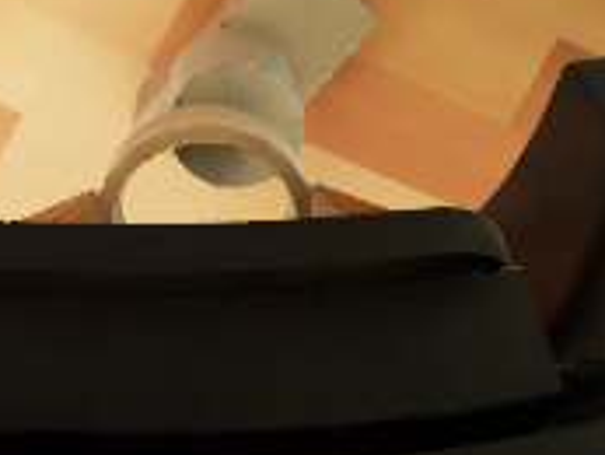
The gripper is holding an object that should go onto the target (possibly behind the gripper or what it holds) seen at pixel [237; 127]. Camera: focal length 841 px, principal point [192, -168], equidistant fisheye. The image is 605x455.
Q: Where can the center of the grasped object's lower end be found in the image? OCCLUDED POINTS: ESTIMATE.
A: [204, 200]
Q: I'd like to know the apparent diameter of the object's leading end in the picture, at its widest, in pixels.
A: 202 px
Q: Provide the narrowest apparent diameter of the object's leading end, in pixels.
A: 183 px
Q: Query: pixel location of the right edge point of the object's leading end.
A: [305, 189]
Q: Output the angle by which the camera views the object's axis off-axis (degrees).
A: 20°
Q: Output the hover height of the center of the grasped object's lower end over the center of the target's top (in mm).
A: 12.0 mm
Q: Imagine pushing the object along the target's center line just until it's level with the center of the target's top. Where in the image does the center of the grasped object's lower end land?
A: [203, 175]
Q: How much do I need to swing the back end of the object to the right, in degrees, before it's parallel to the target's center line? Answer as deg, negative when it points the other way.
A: 0
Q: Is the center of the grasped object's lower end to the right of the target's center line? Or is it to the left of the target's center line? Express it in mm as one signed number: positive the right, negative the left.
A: -7.9
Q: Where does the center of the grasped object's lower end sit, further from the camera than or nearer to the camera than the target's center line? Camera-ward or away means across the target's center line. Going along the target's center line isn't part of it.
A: further
